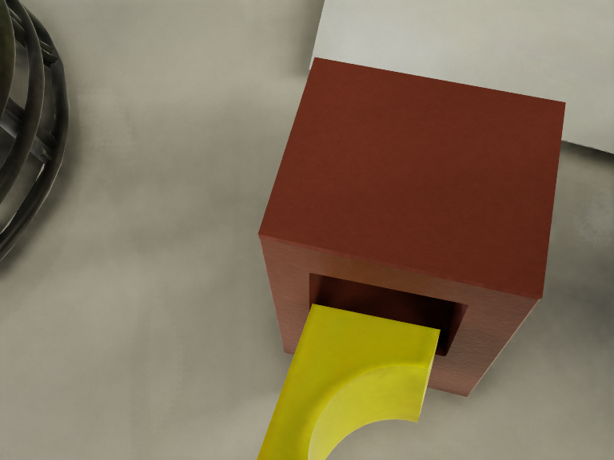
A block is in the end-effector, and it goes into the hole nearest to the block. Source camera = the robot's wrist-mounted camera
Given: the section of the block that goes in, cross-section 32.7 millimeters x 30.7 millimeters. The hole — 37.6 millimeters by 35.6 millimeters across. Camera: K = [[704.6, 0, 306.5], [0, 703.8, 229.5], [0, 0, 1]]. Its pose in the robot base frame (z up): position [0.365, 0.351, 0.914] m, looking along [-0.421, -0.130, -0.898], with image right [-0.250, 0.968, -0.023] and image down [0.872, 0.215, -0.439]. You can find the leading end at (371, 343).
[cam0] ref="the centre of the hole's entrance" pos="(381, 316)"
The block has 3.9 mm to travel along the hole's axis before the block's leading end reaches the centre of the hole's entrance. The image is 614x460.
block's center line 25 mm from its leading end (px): (343, 440)
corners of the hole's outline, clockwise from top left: (304, 268), (471, 305), (445, 356), (309, 324)
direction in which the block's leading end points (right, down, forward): [0.30, -0.78, 0.55]
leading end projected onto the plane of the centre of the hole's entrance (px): (375, 328)
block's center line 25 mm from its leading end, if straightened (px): (348, 446)
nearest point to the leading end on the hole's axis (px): (377, 331)

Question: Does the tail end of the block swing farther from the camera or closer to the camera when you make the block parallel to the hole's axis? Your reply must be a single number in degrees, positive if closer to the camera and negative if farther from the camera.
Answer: -9.4

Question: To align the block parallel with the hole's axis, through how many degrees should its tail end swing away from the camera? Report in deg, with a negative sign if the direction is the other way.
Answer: 9.4

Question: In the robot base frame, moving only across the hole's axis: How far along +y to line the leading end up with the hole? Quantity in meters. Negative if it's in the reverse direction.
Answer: 0.0007

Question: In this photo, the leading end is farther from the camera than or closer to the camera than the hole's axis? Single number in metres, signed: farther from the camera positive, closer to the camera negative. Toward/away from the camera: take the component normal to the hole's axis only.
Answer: 0.0098

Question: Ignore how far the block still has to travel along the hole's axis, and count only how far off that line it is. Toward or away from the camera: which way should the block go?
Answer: Toward the camera

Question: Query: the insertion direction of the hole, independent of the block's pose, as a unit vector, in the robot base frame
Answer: [-1.00, 0.00, 0.00]

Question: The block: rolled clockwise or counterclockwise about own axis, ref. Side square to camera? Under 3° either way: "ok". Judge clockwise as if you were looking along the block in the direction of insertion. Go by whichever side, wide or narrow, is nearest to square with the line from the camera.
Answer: counterclockwise

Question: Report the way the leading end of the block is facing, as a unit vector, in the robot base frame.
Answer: [-0.99, 0.06, -0.16]

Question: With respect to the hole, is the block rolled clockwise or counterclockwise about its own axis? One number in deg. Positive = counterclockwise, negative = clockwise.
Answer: 2.1

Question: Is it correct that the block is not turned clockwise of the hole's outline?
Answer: Yes

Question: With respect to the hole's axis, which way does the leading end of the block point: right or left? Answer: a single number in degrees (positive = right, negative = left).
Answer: 3.2

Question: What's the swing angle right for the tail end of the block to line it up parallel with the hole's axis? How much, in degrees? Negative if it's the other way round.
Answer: 3.2
